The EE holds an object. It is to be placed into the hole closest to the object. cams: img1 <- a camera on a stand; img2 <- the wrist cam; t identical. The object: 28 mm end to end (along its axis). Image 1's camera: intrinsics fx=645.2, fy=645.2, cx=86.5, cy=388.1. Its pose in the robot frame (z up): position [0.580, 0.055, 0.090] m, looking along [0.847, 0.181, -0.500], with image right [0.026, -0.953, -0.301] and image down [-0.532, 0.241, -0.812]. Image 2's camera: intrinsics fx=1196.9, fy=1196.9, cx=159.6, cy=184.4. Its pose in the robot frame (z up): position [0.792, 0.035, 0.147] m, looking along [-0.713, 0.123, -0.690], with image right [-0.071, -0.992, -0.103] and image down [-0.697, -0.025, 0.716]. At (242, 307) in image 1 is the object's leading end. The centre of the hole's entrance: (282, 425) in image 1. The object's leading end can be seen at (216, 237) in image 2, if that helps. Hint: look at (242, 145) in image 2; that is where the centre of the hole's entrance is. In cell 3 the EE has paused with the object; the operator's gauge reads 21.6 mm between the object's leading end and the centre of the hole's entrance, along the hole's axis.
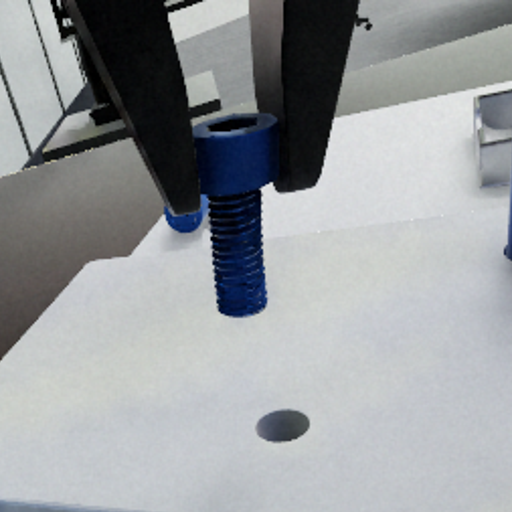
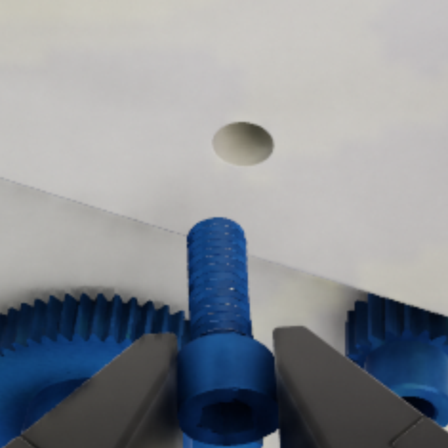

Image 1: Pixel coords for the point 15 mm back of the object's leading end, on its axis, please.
(236, 216)

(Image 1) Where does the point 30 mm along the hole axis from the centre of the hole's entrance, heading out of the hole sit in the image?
(251, 265)

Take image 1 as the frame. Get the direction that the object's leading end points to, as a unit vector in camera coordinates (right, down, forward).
[0.19, 0.83, 0.53]

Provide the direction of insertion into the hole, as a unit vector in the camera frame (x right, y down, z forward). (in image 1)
[0.30, 0.81, 0.50]

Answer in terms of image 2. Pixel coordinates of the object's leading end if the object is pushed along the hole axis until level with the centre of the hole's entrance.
(227, 125)

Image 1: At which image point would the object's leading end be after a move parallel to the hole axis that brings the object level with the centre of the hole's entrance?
(264, 415)

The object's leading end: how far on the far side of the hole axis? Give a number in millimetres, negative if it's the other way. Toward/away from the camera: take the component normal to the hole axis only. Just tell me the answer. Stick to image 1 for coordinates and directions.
4

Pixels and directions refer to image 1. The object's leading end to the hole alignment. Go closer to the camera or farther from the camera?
Closer

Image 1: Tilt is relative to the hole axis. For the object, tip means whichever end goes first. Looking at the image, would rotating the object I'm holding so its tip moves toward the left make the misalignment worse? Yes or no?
Yes

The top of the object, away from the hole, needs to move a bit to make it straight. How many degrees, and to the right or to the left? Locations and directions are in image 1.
7° to the left

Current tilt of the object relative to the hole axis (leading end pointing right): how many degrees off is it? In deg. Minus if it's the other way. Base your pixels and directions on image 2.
-7

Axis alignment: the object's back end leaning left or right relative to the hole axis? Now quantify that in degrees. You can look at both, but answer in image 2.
7° right
